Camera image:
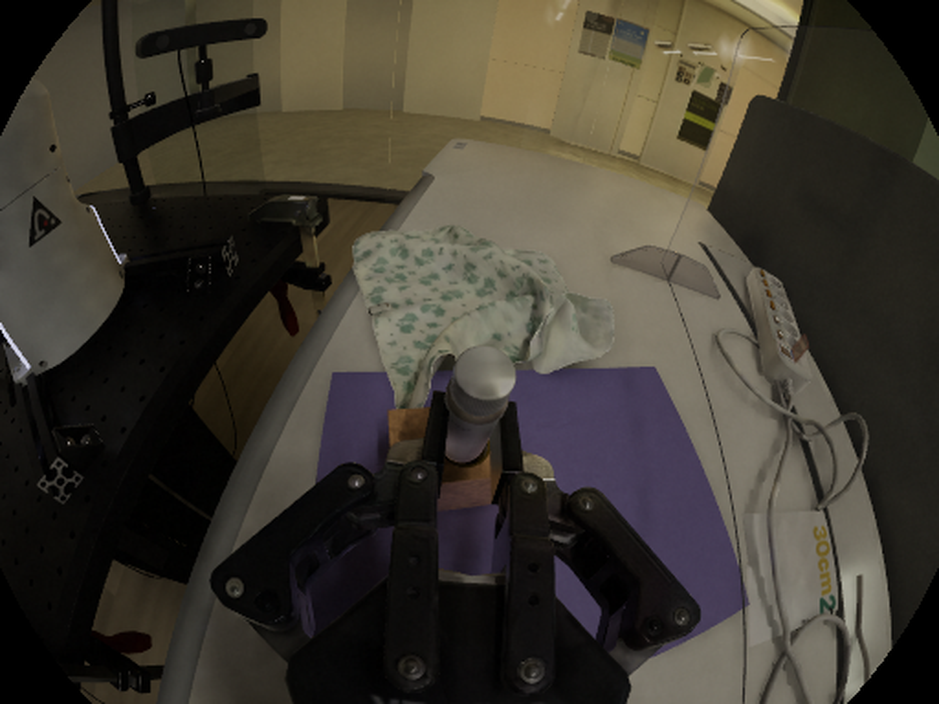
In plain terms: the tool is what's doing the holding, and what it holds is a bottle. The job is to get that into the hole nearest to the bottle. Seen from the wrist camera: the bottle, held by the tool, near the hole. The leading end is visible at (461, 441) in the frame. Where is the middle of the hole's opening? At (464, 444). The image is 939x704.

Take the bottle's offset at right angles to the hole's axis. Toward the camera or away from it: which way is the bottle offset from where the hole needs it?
Toward
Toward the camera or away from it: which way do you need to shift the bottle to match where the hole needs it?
Away
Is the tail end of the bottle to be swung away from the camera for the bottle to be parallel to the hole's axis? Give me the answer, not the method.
Yes
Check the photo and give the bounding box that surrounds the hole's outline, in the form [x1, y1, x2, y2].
[441, 424, 487, 465]
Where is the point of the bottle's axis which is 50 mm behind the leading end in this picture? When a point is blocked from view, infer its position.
(474, 404)
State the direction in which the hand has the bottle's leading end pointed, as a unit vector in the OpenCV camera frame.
[-0.12, 0.52, 0.84]
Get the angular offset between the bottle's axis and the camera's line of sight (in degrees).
18.3°
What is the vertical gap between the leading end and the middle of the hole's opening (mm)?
18 mm
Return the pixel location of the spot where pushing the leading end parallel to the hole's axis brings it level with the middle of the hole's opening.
(457, 456)
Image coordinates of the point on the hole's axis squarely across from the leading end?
(468, 428)
